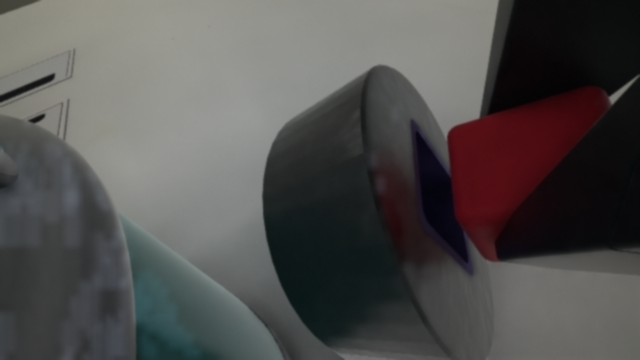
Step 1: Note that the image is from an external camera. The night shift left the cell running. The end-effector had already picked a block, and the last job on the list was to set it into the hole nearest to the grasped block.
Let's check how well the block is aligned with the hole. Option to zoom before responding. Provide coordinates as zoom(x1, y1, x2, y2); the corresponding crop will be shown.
zoom(330, 80, 580, 330)
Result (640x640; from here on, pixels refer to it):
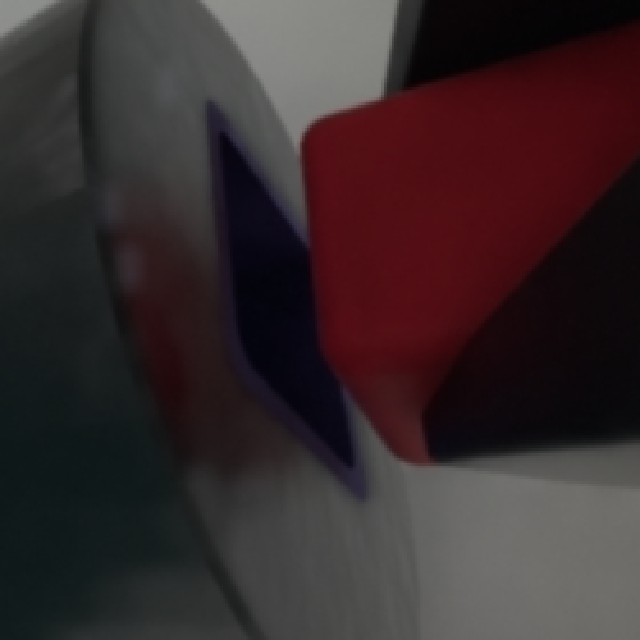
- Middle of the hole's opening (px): [287, 298]
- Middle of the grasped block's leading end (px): [342, 298]
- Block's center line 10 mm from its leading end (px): [471, 278]
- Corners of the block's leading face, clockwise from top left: [290, 118], [360, 256], [391, 469], [314, 364]
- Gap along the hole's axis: 5.0 mm
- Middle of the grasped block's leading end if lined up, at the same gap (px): [340, 285]
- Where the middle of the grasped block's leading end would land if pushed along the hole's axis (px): [288, 311]

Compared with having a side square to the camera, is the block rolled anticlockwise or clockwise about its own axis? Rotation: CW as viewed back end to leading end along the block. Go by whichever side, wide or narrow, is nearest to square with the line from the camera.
Clockwise

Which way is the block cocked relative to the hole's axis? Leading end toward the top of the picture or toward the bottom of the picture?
Up

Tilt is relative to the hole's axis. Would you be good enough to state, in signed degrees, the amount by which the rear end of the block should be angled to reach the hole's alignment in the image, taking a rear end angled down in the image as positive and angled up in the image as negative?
-5.4°

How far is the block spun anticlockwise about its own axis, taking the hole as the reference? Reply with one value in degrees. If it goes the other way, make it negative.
3.0

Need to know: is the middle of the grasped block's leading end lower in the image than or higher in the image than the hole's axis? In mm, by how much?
Lower, 1.3 mm

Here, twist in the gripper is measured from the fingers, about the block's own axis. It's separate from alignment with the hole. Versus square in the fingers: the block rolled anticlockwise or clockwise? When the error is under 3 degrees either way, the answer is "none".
none
